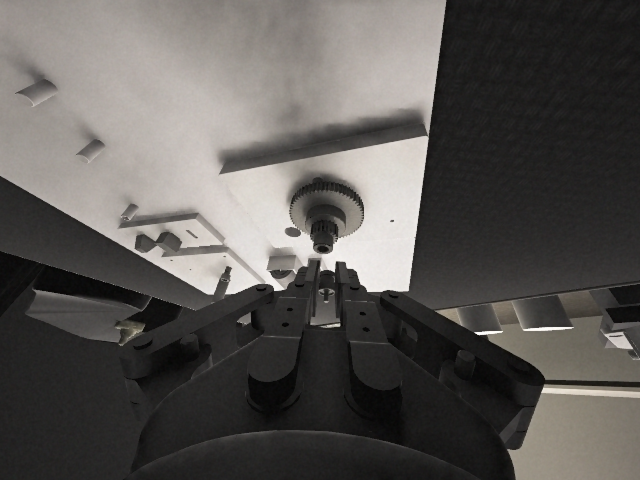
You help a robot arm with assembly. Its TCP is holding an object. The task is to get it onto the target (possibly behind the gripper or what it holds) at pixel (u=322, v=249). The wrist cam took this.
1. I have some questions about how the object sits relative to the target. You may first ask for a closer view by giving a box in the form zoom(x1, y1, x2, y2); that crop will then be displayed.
zoom(260, 210, 360, 310)
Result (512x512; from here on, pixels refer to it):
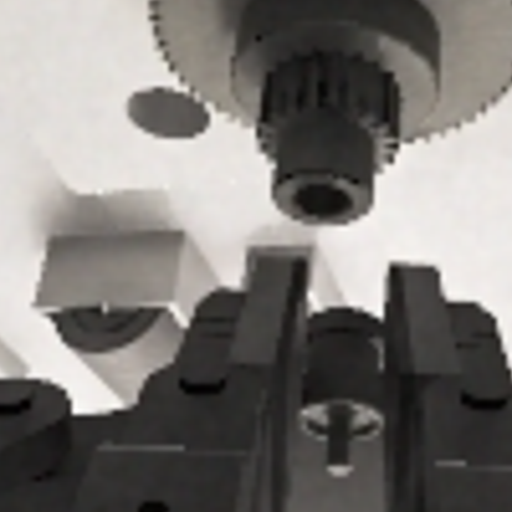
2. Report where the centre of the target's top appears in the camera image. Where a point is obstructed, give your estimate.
(321, 201)
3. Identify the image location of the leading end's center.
(345, 330)
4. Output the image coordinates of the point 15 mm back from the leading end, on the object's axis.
(340, 424)
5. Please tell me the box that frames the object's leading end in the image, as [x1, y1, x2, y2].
[298, 305, 391, 353]
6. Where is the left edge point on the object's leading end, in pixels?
(298, 327)
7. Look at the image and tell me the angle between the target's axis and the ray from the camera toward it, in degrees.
58
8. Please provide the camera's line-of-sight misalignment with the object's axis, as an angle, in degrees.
59
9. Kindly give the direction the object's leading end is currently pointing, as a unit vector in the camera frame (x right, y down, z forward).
[0.07, -0.77, 0.63]
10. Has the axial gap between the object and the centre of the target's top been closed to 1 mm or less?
no
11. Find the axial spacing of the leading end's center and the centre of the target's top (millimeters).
16.1
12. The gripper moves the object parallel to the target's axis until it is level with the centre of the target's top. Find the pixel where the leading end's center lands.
(352, 236)
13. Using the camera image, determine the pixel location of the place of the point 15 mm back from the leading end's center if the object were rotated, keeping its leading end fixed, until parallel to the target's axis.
(337, 428)
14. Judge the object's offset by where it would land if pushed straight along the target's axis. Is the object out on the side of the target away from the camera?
Yes
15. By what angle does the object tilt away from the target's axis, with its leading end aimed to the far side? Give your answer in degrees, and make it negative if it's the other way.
5
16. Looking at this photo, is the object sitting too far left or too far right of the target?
It's sitting too far right.
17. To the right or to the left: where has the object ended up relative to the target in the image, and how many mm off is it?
To the right, 5.1 mm
